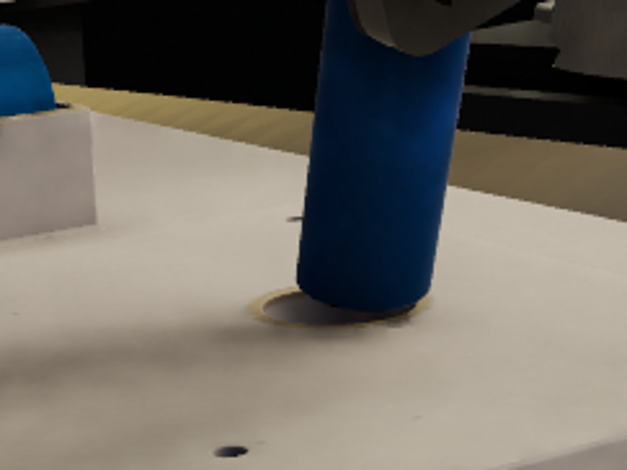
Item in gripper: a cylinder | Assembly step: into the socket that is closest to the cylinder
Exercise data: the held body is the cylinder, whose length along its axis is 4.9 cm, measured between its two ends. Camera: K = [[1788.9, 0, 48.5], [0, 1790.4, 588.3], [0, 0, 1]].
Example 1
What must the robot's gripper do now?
Tilt the cylinder's top 7° to the left and 9° further from the camera, pivoting on its lower end. Shift the cylinder 2.8 mm to the left and 3.4 mm further from the camera. Then slide it straight in.
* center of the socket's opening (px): (338, 304)
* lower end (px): (362, 287)
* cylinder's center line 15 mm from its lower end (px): (378, 161)
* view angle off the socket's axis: 76°
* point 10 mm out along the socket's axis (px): (337, 219)
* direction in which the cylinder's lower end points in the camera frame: [-0.03, 0.84, 0.55]
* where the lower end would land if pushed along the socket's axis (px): (362, 310)
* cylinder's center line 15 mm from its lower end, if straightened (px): (361, 155)
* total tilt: 12°
